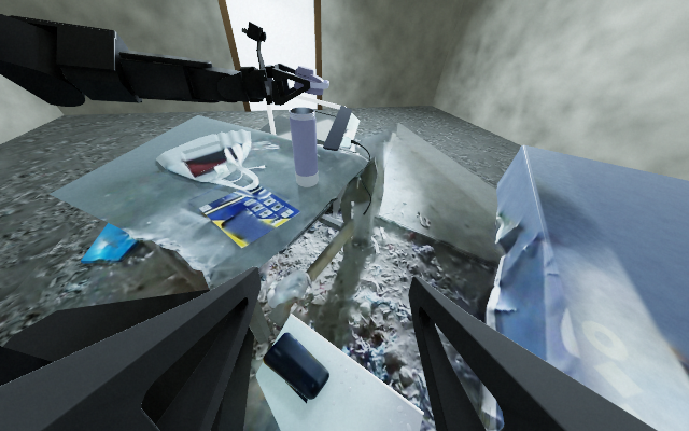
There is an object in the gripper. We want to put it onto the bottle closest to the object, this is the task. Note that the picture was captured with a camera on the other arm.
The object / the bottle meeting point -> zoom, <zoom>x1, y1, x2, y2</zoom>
<zoom>250, 30, 360, 140</zoom>
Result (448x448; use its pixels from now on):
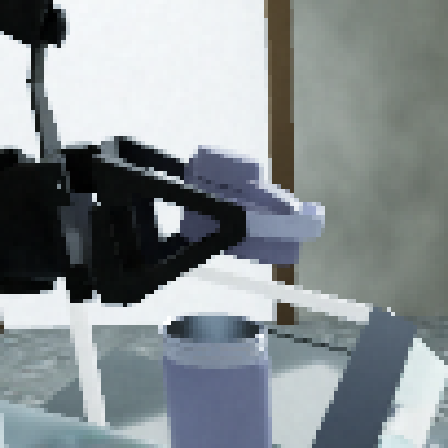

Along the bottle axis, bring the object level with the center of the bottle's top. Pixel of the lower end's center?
[244, 322]

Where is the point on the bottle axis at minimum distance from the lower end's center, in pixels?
[207, 249]

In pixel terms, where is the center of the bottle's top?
[213, 327]

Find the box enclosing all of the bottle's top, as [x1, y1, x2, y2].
[159, 312, 266, 342]

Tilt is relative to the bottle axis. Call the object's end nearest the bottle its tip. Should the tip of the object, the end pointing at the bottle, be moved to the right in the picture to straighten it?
Yes

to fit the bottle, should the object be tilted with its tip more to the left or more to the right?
right

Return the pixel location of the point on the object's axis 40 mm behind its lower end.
[248, 167]

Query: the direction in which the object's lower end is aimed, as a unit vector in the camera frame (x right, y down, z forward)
[-0.23, 0.75, 0.62]

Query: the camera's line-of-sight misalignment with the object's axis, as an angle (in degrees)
80 deg

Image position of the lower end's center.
[240, 247]

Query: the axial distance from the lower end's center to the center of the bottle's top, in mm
41.4 mm

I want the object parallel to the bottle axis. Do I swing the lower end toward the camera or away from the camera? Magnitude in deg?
away, 1 deg

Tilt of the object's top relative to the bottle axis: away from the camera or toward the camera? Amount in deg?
away, 1 deg
